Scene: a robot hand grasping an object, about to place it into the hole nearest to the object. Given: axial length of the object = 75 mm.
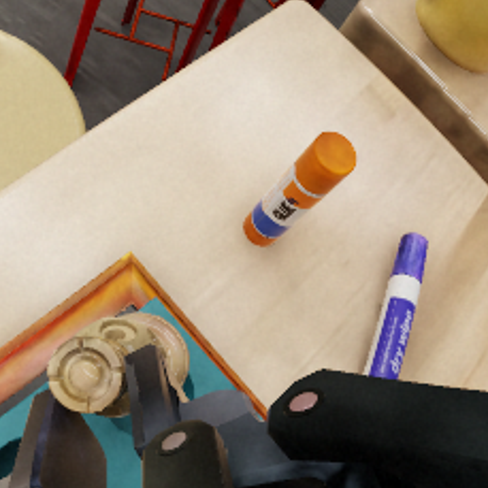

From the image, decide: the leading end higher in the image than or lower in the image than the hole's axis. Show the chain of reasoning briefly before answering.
Leading end at (140, 360), hole at (148, 392)
Gap along the axis ≈ 21.7 mm
Pushed straight in, it lands at (126, 371)
Its miss has a component of 20.5 px toward the top of the picture
Scale that way ≈ 2.83 px/mm
Offset = 20.5 / 2.83 = 7.2 mm
Answer: higher
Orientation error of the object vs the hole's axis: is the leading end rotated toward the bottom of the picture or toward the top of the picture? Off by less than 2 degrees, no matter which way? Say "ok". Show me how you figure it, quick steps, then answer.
Leading end at (140, 360)
50 mm back along its center line: (108, 366)
If it were straight, that would be at (187, 323)
The difference has a component of 40.4 px toward the bottom of the picture
At about 4.11 px/mm, that's 40.4 / 4.11 = 9.8 mm
Its tail end leans asin(9.8 / 50) = 11° that way, so its leading end points toward the top of the picture
Answer: up
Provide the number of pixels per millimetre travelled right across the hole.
2.8
